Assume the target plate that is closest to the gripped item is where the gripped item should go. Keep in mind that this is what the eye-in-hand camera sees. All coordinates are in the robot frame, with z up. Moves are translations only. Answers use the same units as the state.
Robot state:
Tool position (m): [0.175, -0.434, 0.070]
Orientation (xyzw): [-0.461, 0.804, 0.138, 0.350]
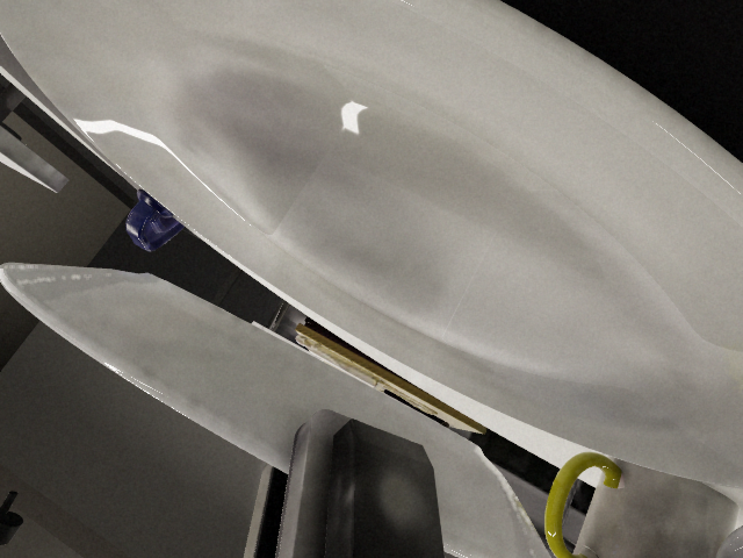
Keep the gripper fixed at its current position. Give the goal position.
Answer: [0.175, -0.434, 0.070]
